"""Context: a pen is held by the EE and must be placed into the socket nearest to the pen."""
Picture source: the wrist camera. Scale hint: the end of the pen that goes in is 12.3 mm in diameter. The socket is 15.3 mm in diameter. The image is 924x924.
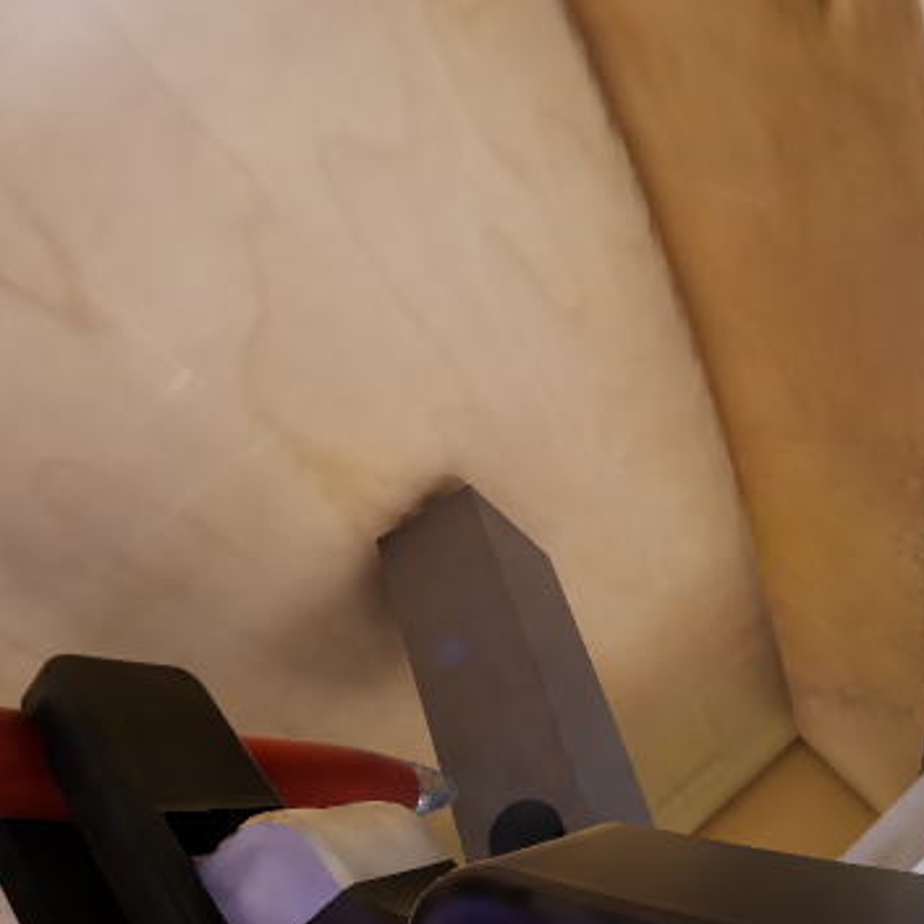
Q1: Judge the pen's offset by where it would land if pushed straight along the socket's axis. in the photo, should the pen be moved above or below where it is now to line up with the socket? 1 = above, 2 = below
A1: 2
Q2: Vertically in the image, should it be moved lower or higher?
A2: Lower
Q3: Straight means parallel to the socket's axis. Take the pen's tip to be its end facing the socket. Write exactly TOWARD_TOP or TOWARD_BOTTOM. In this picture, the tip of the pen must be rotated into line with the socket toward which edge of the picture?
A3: TOWARD_BOTTOM
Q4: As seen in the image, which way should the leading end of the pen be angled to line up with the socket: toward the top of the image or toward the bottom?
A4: bottom
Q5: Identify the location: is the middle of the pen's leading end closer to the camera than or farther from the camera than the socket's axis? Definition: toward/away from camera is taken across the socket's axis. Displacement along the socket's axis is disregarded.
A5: Farther
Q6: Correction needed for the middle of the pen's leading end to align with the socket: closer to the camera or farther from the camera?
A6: Closer
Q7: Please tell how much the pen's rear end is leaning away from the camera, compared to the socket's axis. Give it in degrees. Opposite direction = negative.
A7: -1
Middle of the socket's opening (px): (526, 839)
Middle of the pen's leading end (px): (448, 792)
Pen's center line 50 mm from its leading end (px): (226, 782)
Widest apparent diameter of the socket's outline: 84 px
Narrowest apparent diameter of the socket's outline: 74 px
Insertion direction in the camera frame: [0.58, 0.51, 0.64]
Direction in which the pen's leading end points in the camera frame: [0.61, 0.35, 0.71]
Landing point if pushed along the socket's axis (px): (522, 818)
